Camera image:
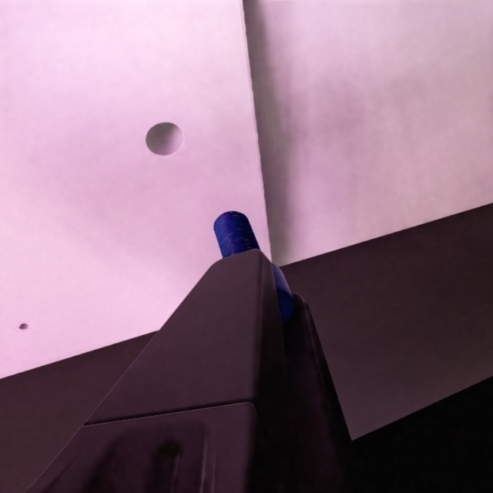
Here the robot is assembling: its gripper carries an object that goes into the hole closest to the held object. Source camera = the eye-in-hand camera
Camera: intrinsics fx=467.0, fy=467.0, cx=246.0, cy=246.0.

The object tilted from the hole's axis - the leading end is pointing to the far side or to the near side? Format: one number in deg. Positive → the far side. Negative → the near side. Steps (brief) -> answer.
If it were straight, the object would be seen about 45° from end-on
It's seen about 38° from end-on
Its rear end leans 45 - 38 = 7° to the near side, so its leading end points to the far side
=> +7

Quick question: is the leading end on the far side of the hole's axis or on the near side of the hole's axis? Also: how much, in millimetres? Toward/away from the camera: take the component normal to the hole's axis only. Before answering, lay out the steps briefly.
Leading end at (231, 224), hole at (165, 139)
Gap along the axis ≈ 21.8 mm
Pushed straight in, it lands at (209, 169)
Its miss has a component of 42.7 px to the far side
Scale that way ≈ 3.31 px/mm
Offset = 42.7 / 3.31 = 12.9 mm
=> 12.9 mm to the far side

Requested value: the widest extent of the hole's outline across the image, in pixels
37

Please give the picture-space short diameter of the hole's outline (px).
32

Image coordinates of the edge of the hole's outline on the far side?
(170, 154)

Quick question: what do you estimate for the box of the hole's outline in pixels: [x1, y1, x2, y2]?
[146, 123, 183, 155]

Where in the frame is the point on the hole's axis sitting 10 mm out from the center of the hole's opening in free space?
(172, 163)

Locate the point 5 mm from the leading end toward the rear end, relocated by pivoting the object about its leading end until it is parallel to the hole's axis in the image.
(236, 239)
